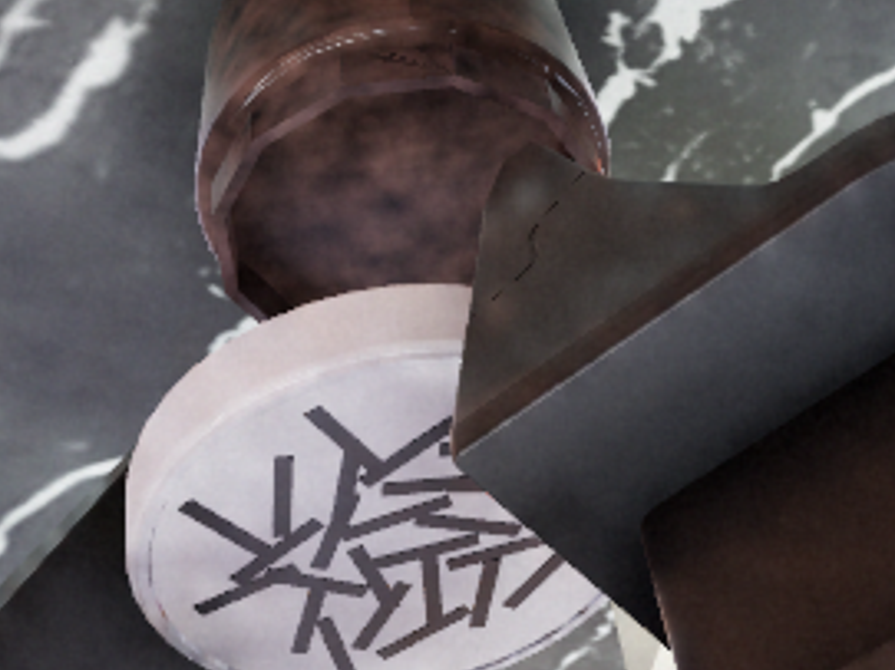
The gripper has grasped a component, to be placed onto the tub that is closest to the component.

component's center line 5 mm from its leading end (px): (398, 517)
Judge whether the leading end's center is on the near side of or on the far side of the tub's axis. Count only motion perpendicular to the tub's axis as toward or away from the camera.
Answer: far side
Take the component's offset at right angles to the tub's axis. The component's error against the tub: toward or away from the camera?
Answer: Away
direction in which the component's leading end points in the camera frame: [-0.16, -0.60, 0.78]
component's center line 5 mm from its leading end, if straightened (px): (395, 519)
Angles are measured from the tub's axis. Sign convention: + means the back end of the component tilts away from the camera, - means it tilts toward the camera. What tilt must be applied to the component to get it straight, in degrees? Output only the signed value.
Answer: +2
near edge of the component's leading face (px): (363, 283)
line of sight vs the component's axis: 50°
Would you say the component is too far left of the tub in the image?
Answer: Yes
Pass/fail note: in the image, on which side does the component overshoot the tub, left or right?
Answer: Left
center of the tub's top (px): (411, 237)
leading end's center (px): (390, 474)
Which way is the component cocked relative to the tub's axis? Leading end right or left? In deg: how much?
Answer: left, 4°
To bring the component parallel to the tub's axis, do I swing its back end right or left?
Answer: left
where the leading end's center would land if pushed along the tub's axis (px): (370, 271)
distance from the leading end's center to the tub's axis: 6.4 mm
